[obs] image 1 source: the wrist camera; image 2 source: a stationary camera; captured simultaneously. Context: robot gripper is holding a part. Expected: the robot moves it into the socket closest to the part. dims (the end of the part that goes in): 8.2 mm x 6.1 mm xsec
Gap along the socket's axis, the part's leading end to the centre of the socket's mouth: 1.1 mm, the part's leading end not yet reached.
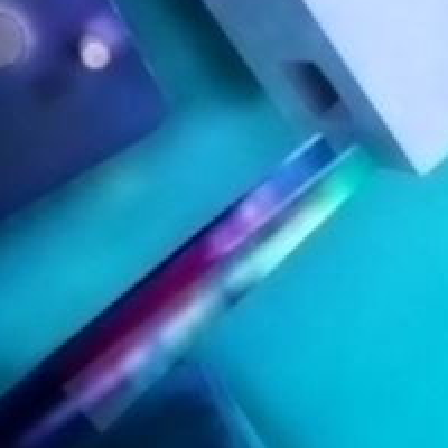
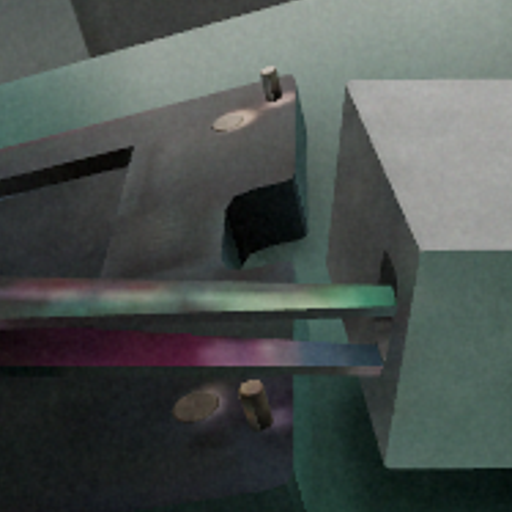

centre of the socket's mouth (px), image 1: (315, 91)
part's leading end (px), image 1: (346, 150)
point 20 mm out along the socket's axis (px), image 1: (165, 224)
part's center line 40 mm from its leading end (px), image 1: (49, 420)
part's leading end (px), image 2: (386, 331)
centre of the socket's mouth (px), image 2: (384, 304)
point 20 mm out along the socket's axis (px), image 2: (185, 305)
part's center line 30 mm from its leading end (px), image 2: (70, 328)
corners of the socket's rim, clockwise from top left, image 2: (384, 243), (398, 279), (385, 366), (372, 327)
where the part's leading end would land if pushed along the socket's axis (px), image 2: (398, 331)
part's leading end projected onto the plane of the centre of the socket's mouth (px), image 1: (354, 143)
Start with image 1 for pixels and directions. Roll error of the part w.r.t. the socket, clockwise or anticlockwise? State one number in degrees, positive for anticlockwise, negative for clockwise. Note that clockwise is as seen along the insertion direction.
-6.4
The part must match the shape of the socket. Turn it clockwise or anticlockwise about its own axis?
anticlockwise
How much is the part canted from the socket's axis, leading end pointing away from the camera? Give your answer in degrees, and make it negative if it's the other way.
0.9
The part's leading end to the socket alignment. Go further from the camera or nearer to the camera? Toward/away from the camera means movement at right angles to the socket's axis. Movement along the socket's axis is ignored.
nearer
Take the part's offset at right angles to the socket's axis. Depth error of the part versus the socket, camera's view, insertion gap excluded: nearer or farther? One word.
farther
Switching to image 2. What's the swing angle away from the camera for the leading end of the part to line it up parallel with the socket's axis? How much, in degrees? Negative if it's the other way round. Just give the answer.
-0.7
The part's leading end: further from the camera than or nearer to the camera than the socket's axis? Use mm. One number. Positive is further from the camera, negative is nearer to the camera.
-6.1
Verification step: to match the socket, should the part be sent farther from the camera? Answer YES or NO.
YES
